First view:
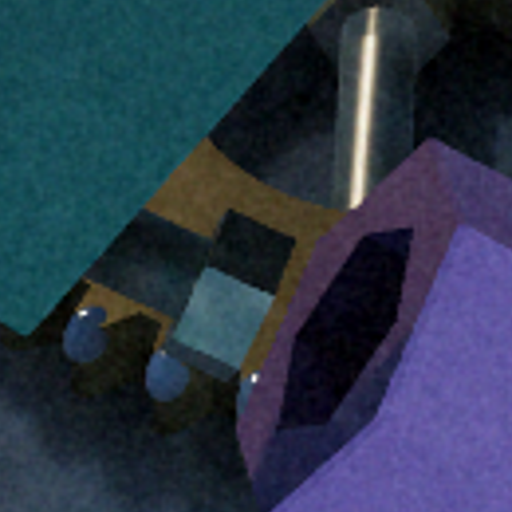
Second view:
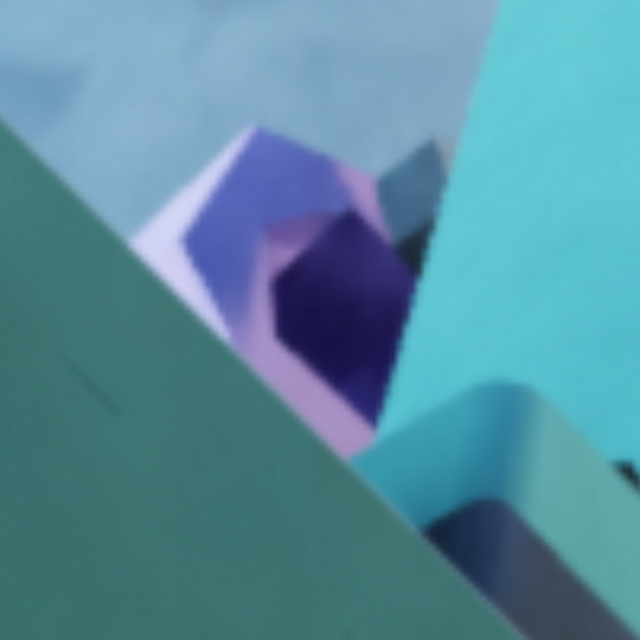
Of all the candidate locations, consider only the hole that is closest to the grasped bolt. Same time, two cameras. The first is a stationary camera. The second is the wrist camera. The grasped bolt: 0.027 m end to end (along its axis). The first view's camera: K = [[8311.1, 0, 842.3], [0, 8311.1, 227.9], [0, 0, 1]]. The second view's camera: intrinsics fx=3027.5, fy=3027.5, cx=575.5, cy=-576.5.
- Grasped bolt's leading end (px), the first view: (261, 311)
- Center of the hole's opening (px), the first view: (345, 328)
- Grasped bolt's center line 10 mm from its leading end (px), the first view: (126, 248)
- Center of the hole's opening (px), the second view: (362, 314)
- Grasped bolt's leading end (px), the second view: (429, 249)
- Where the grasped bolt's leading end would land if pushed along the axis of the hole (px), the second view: (380, 295)
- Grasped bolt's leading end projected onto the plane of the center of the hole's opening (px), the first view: (324, 343)

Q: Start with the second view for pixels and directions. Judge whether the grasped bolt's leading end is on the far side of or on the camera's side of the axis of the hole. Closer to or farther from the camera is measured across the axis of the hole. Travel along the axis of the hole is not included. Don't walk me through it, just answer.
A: Far side

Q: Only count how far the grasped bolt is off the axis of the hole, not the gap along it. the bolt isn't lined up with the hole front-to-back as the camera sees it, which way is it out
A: back, away from the camera

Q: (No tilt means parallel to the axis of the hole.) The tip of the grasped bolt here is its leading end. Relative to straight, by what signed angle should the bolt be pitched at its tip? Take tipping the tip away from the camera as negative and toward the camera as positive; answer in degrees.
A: -14°

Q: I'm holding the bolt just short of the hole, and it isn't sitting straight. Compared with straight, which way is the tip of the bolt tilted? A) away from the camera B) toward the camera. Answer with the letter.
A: B

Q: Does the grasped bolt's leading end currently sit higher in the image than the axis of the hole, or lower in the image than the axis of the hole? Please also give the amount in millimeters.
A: Higher, 0.1 mm
